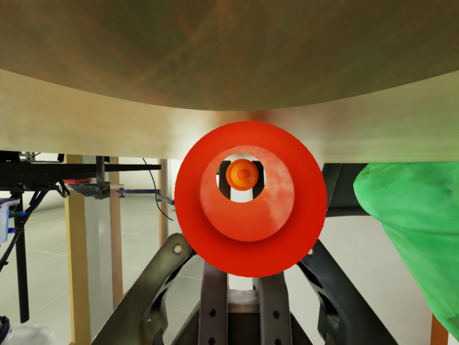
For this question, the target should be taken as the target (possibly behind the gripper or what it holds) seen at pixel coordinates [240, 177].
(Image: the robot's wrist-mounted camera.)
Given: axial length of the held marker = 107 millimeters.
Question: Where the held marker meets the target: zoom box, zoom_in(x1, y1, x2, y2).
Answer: zoom_in(190, 120, 300, 230)
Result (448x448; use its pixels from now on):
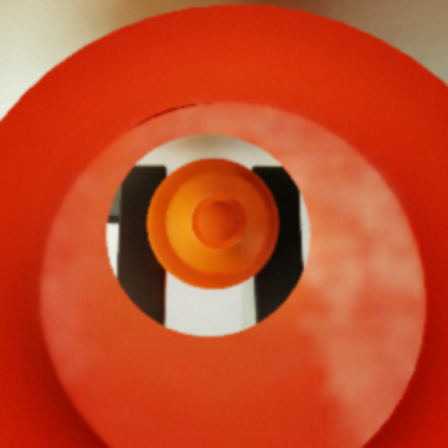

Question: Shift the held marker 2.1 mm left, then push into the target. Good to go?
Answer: No. Swing the held marker's tail end 4° up in the image, pivoting on its leading end. Then make that move, and slide it straight in.

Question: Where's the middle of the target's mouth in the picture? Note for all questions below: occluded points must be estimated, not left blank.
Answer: [207, 235]

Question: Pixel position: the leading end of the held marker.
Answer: [221, 220]

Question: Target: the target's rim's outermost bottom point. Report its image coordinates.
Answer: [207, 336]

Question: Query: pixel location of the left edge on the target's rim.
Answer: [106, 235]

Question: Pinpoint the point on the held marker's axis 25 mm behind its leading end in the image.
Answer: [210, 224]

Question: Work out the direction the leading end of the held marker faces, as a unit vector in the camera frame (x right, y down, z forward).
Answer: [-0.03, -0.03, -1.00]

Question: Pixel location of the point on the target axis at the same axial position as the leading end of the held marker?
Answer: [200, 217]

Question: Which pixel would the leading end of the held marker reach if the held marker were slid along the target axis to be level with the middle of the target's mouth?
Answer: [241, 241]

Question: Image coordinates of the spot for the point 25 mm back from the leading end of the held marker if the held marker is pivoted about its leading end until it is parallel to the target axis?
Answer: [212, 211]
